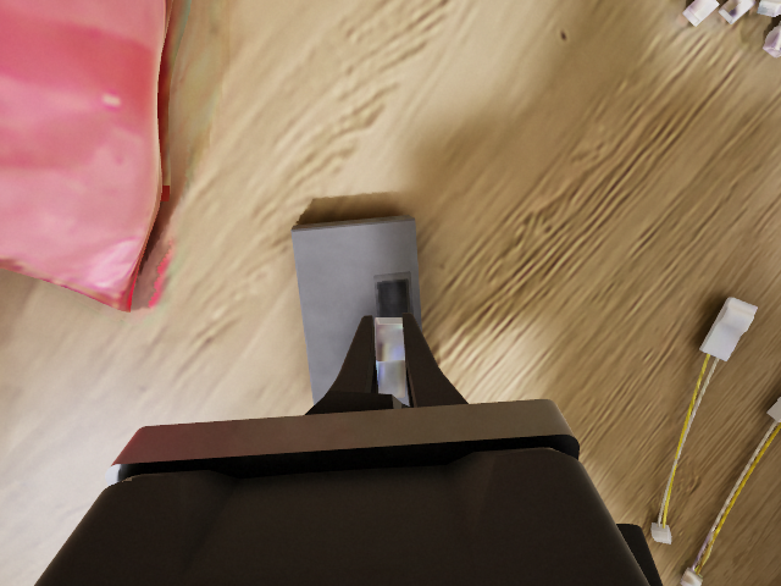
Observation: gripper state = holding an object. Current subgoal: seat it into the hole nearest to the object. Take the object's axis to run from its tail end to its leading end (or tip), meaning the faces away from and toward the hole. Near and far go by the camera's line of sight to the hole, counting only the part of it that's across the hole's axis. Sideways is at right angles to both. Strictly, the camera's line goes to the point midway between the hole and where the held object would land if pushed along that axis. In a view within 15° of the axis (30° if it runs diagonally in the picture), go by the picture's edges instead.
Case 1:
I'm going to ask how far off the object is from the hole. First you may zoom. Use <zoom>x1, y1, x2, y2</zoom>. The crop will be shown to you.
<zoom>290, 230, 490, 430</zoom>
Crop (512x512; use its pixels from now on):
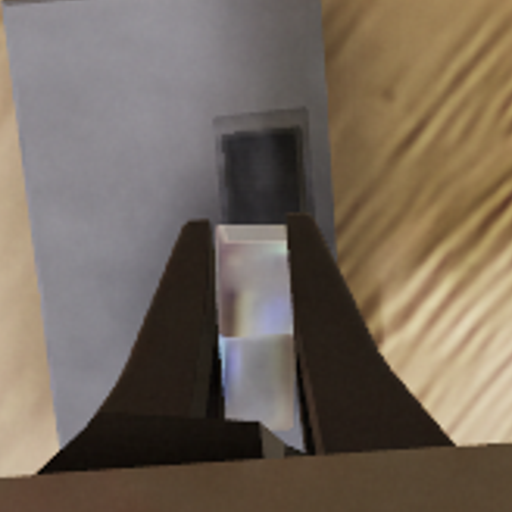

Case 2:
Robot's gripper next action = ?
Roll the object 6° anticlockwise, as seen from its tail end. Shift the object 7.5 mm to the right and 5.5 mm nearer to the camera. Then push it straight in.

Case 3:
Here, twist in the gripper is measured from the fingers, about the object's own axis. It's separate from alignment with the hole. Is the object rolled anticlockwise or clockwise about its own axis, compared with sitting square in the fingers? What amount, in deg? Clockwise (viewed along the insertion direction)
clockwise, 6°

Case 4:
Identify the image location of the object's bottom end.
[251, 317]

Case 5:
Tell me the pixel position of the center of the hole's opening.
[268, 221]

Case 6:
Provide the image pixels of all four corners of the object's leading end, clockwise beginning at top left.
[215, 224], [293, 223], [285, 406], [211, 408]

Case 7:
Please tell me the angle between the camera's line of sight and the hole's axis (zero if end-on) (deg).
19°

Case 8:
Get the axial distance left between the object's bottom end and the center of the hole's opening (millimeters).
16.3 mm

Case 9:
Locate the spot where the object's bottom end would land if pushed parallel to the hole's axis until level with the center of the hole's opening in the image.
[236, 276]
